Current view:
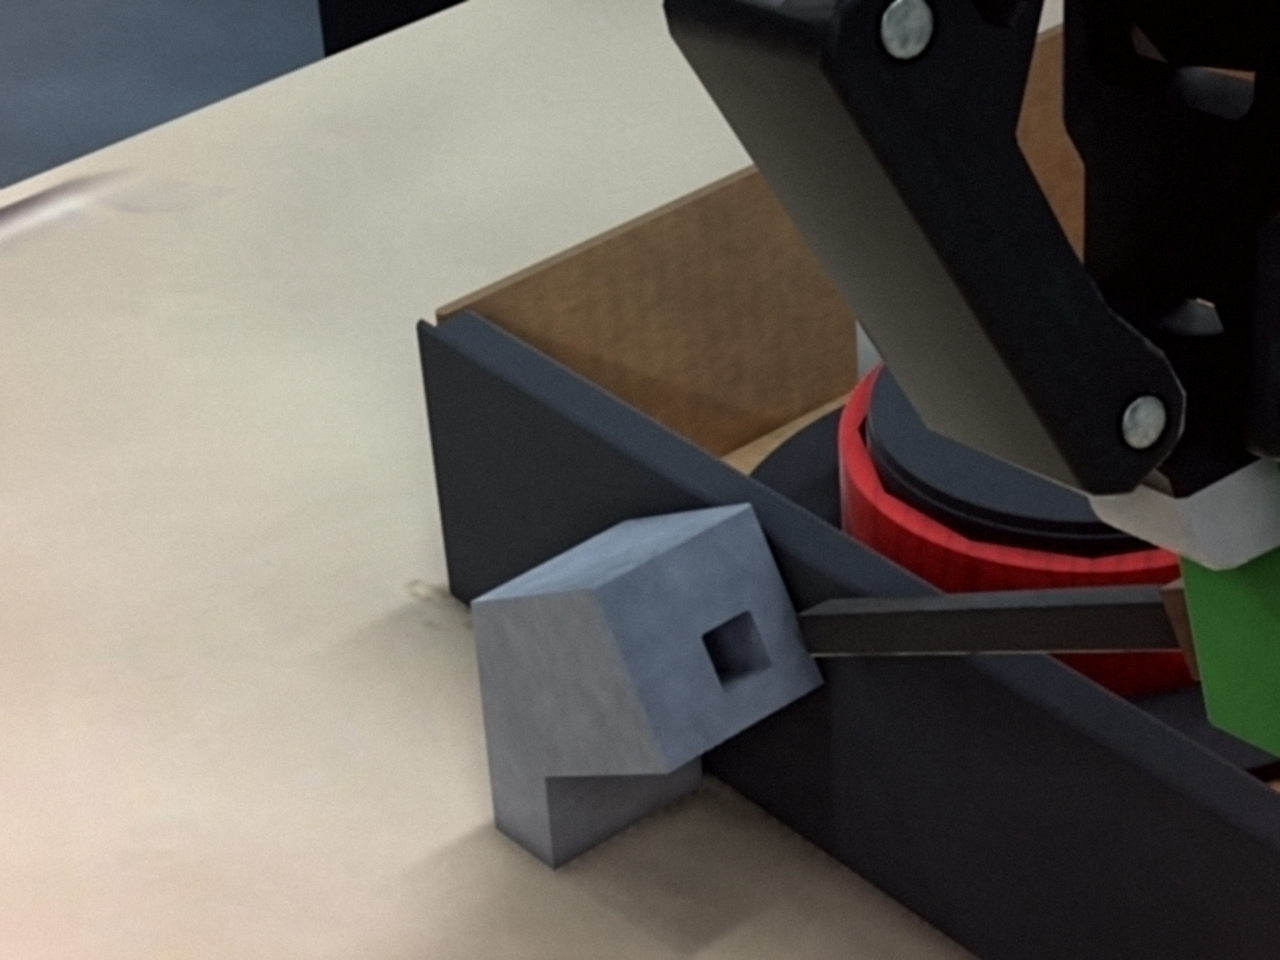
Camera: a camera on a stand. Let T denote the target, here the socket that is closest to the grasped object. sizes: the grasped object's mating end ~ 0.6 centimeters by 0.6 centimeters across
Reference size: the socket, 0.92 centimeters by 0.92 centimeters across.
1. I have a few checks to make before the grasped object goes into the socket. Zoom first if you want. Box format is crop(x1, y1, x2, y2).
crop(630, 460, 1000, 830)
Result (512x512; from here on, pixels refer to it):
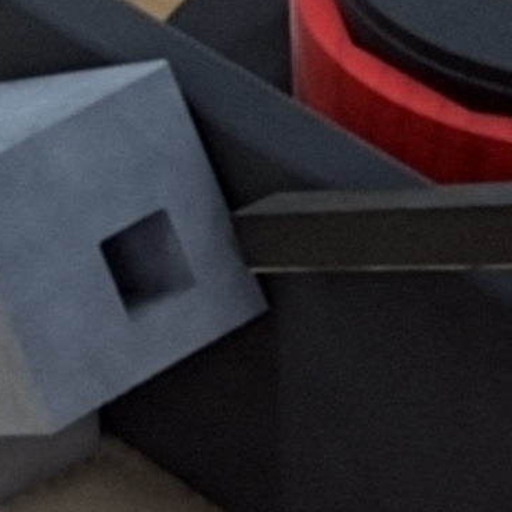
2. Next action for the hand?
Swing the grasped object's back end 9° away from the camera, pivoting on its leading end. Shift the grasped object 2 mm down in the image. Then slide it straight in.
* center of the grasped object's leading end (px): (237, 232)
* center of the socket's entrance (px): (148, 265)
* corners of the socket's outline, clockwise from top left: (97, 242), (165, 205), (198, 286), (131, 325)
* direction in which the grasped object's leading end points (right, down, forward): [-0.39, 0.05, 0.92]
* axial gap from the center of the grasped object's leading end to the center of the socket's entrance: 15 mm
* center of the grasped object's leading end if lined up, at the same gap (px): (231, 258)
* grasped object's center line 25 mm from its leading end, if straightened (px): (383, 220)
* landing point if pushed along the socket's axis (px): (154, 240)
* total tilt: 9°
